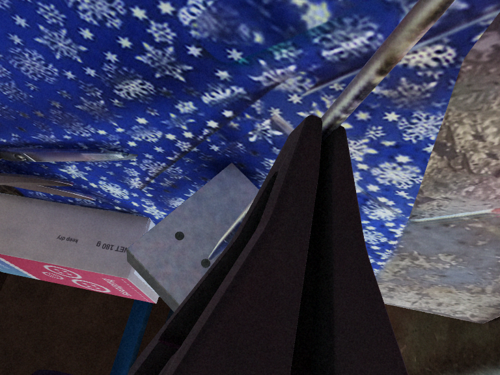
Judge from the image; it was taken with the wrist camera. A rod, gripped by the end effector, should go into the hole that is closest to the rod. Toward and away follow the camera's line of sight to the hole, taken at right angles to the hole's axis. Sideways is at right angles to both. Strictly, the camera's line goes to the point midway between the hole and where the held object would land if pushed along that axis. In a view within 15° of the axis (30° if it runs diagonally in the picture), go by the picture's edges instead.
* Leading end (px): [210, 258]
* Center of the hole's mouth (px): [205, 263]
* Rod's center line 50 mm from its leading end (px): [235, 230]
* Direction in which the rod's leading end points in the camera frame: [-0.29, 0.38, 0.88]
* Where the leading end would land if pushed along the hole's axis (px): [204, 268]
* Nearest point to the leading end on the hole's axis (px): [211, 253]
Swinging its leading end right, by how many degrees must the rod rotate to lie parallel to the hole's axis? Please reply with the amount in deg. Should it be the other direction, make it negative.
3
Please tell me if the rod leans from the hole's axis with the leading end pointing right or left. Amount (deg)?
Left, 3°
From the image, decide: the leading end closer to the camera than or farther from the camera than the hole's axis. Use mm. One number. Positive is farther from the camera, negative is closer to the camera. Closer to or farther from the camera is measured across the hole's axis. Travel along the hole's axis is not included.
-2.7
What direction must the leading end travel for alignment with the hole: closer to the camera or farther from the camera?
Farther
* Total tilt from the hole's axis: 3°
